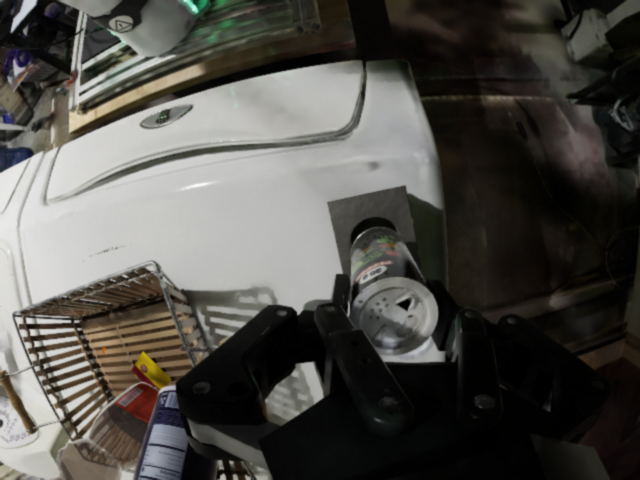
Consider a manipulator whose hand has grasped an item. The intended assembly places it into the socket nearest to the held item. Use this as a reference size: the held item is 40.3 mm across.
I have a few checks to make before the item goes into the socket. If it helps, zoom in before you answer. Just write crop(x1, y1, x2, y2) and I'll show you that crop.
crop(310, 190, 460, 340)
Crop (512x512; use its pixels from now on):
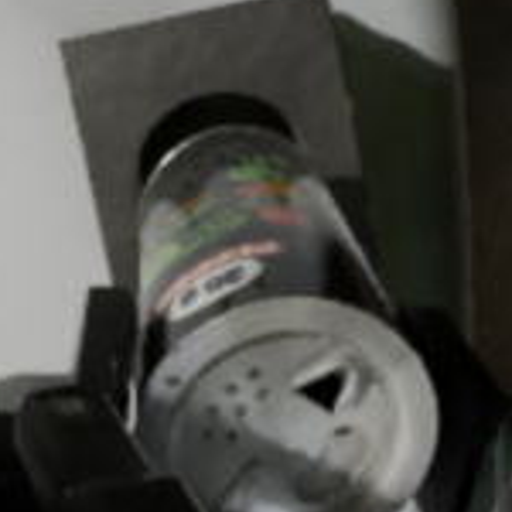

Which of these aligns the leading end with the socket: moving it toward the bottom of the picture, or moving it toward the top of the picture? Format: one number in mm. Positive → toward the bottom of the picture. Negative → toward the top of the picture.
-3.2

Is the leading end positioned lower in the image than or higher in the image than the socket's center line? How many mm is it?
3.2 mm lower

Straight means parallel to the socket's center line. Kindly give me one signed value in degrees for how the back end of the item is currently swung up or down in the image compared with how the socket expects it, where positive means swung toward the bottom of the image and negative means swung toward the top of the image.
+9°

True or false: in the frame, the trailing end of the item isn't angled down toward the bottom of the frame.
False

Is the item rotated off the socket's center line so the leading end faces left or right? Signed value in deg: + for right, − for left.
-2

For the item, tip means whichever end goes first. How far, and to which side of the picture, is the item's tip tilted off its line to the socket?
2° to the left

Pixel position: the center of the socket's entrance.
(225, 184)

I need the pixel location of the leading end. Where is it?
(235, 219)

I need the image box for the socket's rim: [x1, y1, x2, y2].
[133, 92, 315, 273]

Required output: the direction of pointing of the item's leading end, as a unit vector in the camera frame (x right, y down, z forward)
[0.10, -0.27, 0.96]

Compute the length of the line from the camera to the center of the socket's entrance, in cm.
25.5 cm

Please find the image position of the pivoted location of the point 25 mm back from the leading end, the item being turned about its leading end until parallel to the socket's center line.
(241, 242)

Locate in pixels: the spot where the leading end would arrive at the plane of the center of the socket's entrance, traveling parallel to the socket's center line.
(229, 197)

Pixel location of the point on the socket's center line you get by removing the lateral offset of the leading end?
(230, 204)
